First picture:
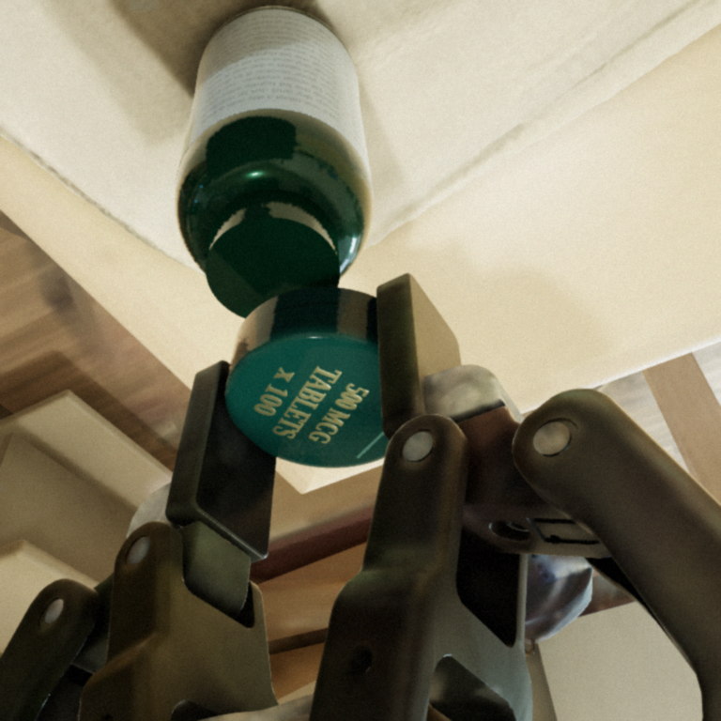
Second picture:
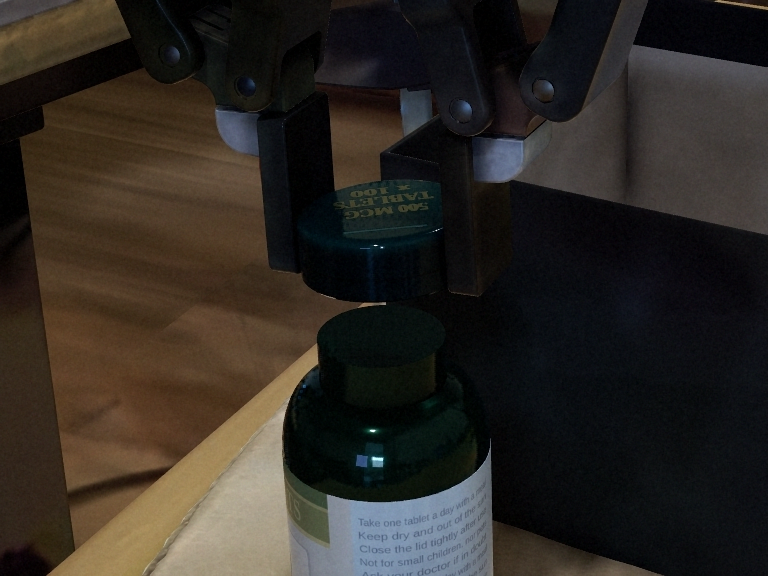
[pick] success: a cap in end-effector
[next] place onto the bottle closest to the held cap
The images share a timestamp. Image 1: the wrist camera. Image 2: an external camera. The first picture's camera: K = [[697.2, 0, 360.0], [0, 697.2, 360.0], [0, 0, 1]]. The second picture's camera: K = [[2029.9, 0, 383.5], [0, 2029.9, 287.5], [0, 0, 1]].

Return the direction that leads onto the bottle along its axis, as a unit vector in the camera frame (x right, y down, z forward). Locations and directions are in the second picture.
[0.04, 0.88, 0.47]
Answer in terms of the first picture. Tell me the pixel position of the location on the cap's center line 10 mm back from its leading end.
[327, 395]
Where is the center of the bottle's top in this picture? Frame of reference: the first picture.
[273, 274]
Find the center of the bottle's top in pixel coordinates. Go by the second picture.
[381, 335]
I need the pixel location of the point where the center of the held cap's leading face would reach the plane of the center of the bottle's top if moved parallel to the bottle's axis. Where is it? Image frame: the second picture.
[393, 360]
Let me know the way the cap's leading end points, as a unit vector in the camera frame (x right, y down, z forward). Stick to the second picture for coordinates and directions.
[0.09, 0.91, 0.39]
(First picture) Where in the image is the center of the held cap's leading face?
[329, 359]
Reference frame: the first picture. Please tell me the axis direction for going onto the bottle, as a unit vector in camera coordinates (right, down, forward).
[-0.07, -0.70, 0.71]
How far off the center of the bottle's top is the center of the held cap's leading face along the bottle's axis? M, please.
0.0242 m
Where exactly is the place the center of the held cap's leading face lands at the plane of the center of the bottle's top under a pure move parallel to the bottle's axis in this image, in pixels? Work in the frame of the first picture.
[325, 286]
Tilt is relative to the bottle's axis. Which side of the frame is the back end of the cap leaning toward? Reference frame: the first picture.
Left
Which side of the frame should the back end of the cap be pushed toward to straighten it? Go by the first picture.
Right
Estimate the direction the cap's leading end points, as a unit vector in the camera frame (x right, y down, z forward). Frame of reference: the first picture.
[0.03, -0.71, 0.71]
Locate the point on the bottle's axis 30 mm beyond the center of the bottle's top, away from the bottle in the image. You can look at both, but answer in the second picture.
[375, 220]
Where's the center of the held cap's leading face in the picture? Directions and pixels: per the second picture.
[389, 267]
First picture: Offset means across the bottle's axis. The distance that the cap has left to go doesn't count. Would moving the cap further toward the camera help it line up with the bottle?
Yes
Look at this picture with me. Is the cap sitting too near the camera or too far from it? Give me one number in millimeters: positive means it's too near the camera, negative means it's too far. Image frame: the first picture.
-3.7 mm
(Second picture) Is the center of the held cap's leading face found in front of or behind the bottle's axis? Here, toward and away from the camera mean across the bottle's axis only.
In front
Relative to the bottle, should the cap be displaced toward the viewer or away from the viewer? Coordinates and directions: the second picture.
Away from the viewer
